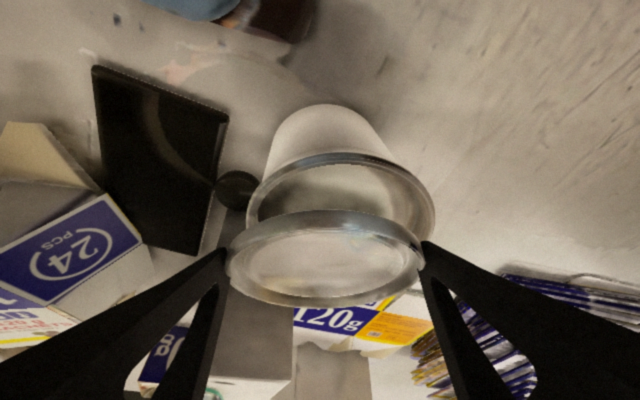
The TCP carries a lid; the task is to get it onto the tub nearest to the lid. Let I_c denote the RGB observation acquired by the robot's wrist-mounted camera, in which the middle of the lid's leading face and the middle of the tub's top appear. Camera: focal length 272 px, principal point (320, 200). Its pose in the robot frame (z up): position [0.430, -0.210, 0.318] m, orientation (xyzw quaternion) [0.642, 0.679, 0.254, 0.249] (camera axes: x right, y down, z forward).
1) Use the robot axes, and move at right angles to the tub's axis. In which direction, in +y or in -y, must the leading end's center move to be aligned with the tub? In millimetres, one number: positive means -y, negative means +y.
-7

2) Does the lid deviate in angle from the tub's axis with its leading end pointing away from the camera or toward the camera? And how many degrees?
10 degrees toward

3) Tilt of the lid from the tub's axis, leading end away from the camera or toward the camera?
toward

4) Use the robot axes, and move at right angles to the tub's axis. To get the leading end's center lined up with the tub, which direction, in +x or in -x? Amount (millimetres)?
2 mm -x
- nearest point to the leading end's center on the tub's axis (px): (340, 261)

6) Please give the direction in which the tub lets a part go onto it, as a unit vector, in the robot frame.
[0.00, 0.00, -1.00]
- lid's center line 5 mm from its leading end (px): (324, 273)
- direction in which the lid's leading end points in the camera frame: [-0.02, -0.79, 0.62]

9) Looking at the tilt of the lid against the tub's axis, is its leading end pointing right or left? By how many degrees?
1 degree left
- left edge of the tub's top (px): (247, 237)
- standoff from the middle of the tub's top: 16 mm
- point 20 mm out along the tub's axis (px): (341, 269)
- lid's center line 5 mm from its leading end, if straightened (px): (324, 272)

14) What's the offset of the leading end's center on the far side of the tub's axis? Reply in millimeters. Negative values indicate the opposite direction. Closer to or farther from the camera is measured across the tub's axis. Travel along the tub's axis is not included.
1
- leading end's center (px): (324, 263)

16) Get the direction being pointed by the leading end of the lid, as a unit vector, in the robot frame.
[-0.18, -0.04, -0.98]
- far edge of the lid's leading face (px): (326, 295)
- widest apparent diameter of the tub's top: 190 px
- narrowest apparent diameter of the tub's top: 128 px
